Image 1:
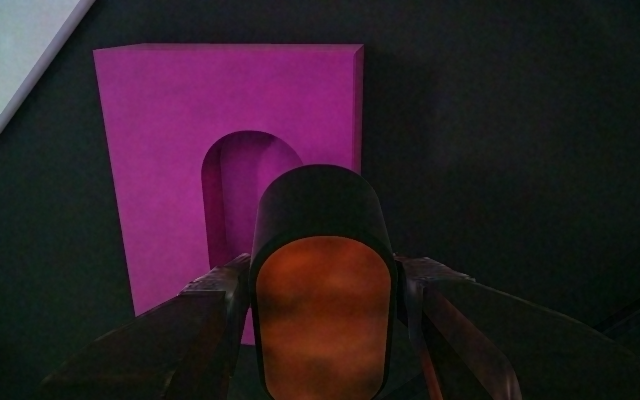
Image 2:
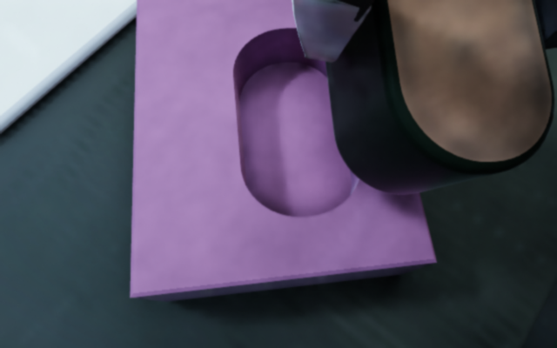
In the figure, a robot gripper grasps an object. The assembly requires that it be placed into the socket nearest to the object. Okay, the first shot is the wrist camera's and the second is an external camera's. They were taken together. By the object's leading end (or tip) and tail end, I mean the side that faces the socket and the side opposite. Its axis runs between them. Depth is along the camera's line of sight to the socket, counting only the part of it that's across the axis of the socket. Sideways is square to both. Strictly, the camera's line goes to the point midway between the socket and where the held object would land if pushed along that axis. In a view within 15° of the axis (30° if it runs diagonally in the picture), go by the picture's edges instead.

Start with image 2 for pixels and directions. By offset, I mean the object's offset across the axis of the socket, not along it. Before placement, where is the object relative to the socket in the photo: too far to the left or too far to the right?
It's too far to the right.

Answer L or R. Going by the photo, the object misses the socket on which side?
R
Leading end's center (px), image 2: (386,75)
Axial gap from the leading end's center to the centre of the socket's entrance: 18.5 mm
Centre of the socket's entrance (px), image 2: (294,113)
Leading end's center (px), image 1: (319,257)
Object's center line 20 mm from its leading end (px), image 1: (322,301)
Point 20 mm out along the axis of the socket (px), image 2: (295,78)
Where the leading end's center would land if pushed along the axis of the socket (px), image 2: (372,108)

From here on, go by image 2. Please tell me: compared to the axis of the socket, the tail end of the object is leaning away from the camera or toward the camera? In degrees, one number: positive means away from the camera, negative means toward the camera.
-6

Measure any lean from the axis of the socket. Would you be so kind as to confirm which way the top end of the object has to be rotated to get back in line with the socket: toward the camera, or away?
Away

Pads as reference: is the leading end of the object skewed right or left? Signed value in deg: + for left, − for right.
0
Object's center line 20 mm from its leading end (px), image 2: (425,39)
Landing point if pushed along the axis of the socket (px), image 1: (327,233)

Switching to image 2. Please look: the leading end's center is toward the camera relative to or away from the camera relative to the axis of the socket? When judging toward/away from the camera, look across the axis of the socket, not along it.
Away

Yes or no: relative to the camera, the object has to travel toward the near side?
Yes
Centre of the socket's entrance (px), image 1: (256,226)
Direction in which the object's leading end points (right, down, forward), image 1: [-0.04, -0.52, 0.85]
